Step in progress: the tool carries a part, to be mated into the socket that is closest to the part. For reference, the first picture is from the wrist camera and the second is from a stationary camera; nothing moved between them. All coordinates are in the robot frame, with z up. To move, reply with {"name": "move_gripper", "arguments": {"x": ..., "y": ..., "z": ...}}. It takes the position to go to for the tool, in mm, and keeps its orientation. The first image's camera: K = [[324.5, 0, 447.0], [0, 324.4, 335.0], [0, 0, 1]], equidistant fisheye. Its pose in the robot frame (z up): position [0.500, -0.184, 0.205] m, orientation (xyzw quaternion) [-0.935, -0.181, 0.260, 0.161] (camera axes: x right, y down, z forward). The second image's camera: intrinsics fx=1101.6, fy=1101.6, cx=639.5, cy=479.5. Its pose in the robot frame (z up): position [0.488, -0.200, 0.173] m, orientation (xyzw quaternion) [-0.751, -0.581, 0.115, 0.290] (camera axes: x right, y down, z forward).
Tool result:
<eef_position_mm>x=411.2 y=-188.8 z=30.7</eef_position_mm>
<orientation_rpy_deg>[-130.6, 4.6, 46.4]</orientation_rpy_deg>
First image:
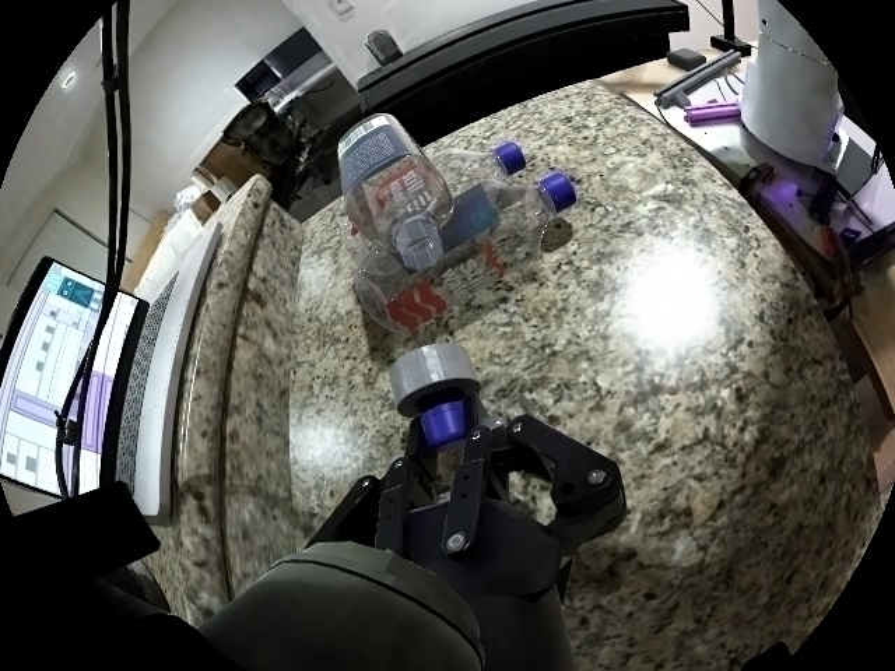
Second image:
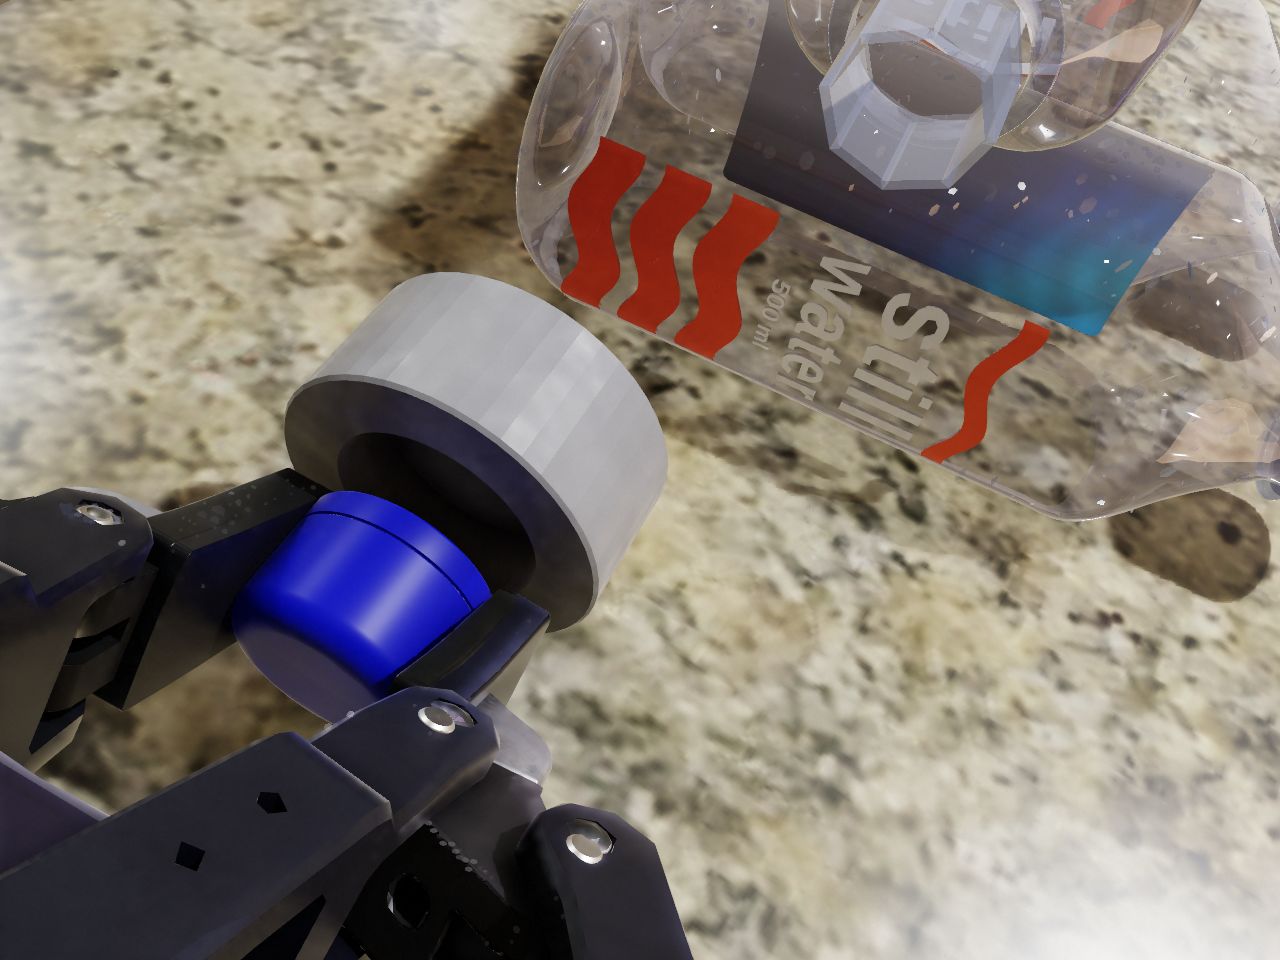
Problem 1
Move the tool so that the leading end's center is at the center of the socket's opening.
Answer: {"name": "move_gripper", "arguments": {"x": 406.4, "y": -183.6, "z": 33.8}}
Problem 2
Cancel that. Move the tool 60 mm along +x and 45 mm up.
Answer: {"name": "move_gripper", "arguments": {"x": 471.2, "y": -188.8, "z": 75.7}}
